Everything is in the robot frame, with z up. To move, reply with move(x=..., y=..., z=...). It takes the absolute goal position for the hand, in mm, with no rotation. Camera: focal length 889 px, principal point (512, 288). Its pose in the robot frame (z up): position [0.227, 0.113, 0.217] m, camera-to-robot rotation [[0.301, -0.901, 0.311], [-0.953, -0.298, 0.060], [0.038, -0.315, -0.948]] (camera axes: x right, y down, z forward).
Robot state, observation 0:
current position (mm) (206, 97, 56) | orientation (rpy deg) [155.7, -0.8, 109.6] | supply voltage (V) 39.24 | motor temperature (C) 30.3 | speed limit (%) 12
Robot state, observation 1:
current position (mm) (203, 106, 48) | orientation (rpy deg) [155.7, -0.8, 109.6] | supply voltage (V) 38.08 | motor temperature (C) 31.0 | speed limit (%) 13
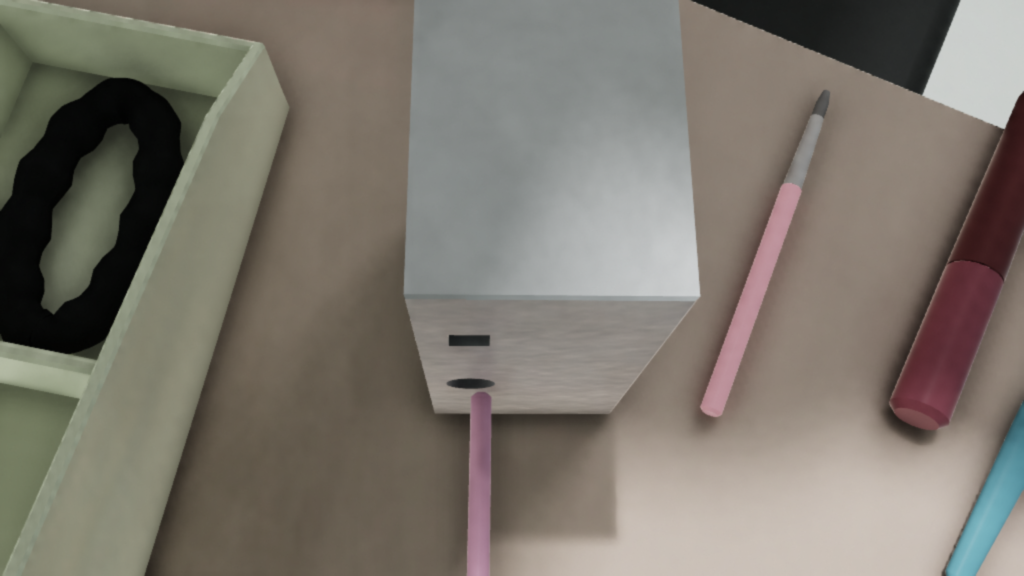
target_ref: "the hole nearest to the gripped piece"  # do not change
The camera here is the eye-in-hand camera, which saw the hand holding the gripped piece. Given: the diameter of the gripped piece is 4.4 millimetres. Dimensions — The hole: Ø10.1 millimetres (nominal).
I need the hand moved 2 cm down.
move(x=203, y=106, z=28)

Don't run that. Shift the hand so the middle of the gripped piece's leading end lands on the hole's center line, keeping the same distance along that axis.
move(x=202, y=108, z=52)

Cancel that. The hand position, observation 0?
(206, 97, 56)
